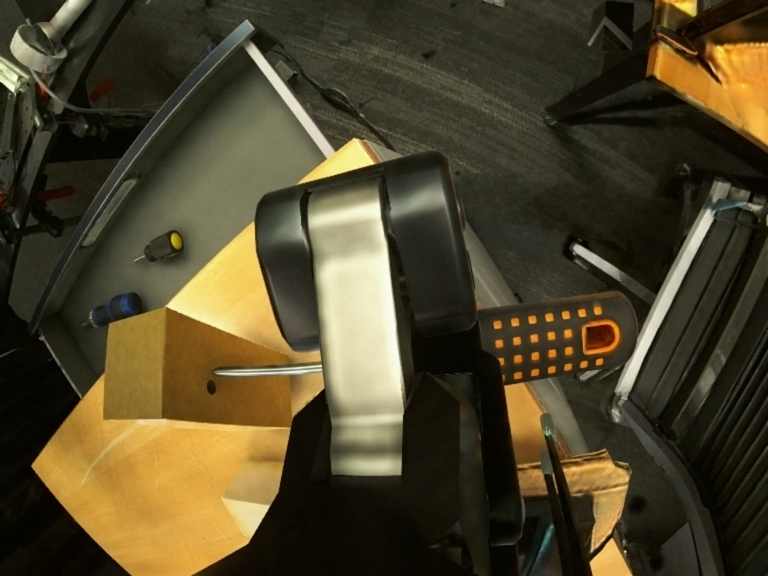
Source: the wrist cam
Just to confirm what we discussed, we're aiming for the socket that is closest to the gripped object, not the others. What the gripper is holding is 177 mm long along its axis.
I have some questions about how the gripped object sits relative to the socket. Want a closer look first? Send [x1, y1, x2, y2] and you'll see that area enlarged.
[180, 320, 280, 420]
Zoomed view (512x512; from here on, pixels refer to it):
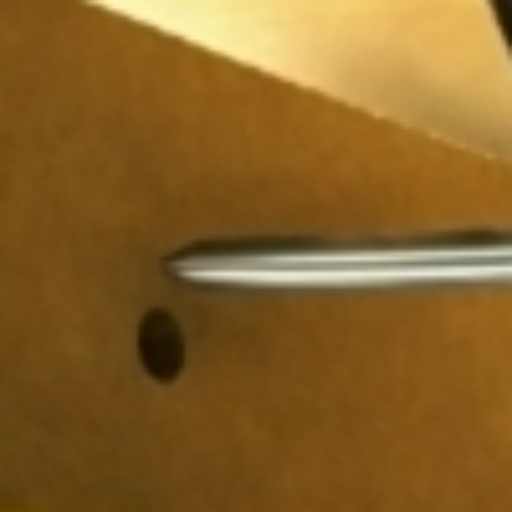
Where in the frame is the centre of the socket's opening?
(161, 345)
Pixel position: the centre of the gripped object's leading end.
(164, 266)
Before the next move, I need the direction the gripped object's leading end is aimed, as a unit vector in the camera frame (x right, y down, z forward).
[-0.98, 0.13, 0.15]
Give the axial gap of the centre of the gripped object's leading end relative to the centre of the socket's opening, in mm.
2
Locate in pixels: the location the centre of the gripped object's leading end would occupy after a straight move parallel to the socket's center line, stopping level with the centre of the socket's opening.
(151, 268)
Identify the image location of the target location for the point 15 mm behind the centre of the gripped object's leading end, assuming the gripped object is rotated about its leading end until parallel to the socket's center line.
(297, 247)
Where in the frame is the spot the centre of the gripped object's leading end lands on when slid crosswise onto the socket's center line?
(174, 343)
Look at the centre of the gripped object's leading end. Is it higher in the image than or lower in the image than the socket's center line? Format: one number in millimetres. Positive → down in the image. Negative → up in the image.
-7
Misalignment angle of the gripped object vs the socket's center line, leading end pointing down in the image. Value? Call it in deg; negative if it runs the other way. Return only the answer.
-4
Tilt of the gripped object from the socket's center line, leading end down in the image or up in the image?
up
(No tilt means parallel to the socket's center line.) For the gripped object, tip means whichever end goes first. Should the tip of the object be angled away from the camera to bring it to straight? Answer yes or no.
yes
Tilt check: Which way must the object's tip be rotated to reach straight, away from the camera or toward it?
The tip must be rotated 5° away from the camera.
